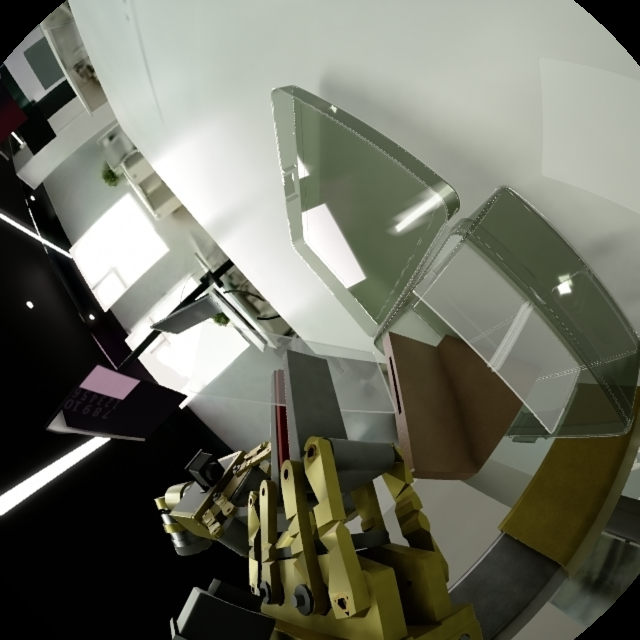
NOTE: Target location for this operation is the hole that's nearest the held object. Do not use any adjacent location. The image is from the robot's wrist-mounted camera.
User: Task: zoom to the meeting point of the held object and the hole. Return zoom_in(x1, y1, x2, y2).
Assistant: zoom_in(160, 170, 490, 500)
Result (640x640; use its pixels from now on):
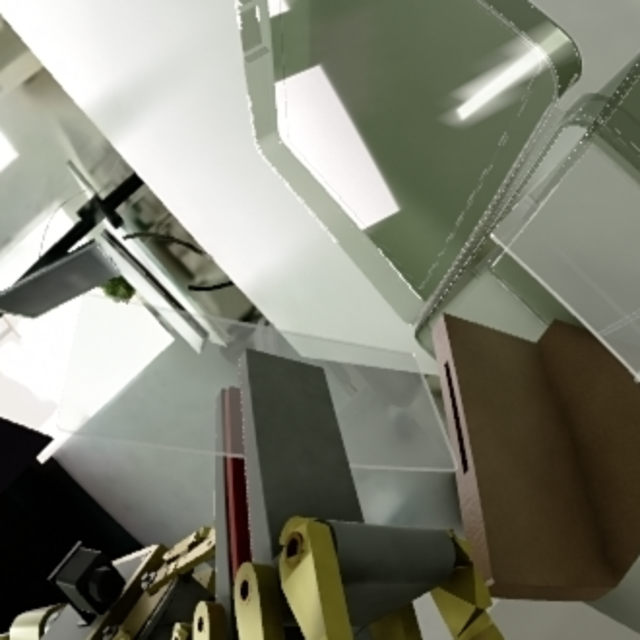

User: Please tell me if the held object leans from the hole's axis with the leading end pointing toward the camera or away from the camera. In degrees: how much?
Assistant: away, 12°

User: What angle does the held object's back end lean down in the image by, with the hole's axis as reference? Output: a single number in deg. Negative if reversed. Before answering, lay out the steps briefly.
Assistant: Leading end at (434, 408)
50 mm back along its center line: (290, 390)
If it were straight, that would be at (286, 367)
The difference has a component of 20.2 px down in the image
At about 3.44 px/mm, that's 20.2 / 3.44 = 5.9 mm
Its back end leans asin(5.9 / 50) = 7° that way, so its leading end points up in the image
So: 7

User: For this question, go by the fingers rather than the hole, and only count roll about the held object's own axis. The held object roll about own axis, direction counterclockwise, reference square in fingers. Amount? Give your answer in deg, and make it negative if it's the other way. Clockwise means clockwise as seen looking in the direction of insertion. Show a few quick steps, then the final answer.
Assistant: Across its leading end, its midline runs from (414, 354) to (458, 470)
Square in the fingers, that would run from (414, 354) to (457, 470)
So it's rolled about 0°
So: 0

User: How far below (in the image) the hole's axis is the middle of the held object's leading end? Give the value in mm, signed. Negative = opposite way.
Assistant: 0.4

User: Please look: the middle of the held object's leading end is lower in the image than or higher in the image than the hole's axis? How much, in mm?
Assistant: lower, 0.4 mm

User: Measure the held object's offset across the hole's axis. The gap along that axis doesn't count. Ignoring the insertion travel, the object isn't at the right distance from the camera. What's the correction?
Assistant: Move it farther from the camera.

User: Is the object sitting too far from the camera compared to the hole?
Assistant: No
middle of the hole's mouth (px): (455, 412)
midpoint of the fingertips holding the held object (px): (269, 393)
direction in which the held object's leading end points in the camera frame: [0.91, 0.20, 0.36]
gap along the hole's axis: 8.8 mm
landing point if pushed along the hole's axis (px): (458, 414)
